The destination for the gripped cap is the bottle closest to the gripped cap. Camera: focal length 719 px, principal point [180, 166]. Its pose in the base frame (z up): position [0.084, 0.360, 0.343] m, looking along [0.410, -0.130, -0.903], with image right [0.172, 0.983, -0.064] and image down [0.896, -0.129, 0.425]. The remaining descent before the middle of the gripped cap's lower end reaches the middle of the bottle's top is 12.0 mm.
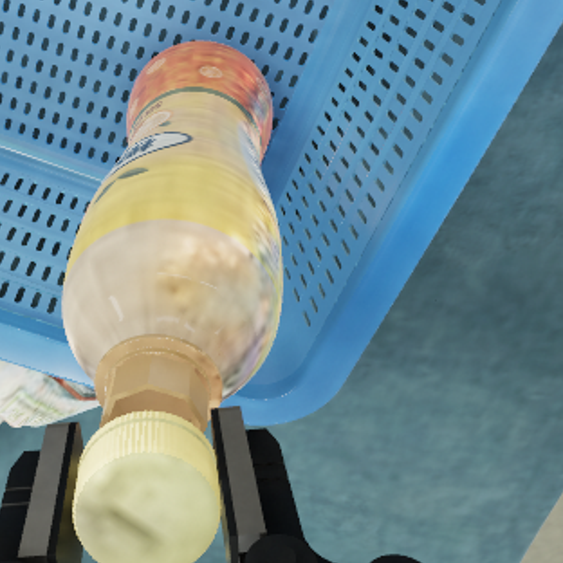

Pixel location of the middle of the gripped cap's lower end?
[148, 473]

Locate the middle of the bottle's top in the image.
[152, 426]

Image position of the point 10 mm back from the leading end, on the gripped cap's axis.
[148, 504]

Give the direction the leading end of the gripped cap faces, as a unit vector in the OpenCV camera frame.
[-0.04, -0.20, 0.98]

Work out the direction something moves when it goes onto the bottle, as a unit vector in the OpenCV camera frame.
[0.06, -0.43, 0.90]

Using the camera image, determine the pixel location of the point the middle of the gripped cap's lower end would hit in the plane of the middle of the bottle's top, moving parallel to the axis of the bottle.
[153, 431]

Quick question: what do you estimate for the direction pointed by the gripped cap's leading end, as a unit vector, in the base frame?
[0.22, -0.14, -0.97]

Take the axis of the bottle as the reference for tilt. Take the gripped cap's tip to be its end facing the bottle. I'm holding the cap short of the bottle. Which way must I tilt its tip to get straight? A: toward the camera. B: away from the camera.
A

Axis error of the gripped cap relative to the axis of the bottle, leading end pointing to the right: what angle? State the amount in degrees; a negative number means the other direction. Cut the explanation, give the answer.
-4

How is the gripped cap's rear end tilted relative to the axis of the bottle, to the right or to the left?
right

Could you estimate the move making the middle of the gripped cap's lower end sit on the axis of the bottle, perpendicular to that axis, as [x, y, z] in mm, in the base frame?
[-1.8, 0.1, 0.0]

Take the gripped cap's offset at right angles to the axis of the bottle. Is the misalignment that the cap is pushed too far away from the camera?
Yes

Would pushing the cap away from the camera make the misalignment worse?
Yes

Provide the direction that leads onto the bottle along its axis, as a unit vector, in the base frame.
[0.00, 0.00, -1.00]

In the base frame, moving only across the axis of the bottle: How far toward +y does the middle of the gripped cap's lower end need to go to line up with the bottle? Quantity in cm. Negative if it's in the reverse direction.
0.01
